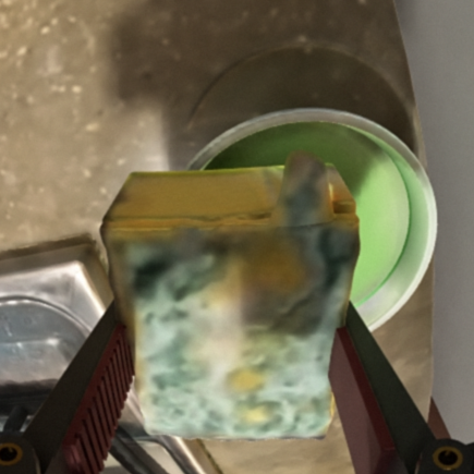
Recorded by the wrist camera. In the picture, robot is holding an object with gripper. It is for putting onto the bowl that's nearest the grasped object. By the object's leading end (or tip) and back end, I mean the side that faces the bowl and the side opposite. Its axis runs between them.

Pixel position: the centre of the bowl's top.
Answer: (304, 254)
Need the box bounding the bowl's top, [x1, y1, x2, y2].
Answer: [158, 111, 436, 356]
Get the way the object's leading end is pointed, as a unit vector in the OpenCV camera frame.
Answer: [0.03, -0.25, 0.97]
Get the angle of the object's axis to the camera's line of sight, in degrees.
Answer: 35
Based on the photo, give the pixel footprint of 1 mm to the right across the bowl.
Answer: 2.5
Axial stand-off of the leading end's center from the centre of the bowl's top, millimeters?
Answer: 6.0 mm
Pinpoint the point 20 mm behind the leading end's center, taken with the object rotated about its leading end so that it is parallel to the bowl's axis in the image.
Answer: (235, 313)
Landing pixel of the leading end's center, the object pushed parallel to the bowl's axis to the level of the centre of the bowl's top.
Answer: (235, 274)
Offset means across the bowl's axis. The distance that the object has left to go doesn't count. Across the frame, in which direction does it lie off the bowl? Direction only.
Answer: left
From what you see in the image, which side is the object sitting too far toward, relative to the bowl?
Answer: The left
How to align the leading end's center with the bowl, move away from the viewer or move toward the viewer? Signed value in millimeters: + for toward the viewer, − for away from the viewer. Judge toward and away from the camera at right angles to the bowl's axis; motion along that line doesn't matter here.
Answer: 3.7
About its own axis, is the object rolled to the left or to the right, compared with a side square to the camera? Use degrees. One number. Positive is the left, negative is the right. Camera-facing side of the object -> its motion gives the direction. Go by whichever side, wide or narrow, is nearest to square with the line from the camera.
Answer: 1
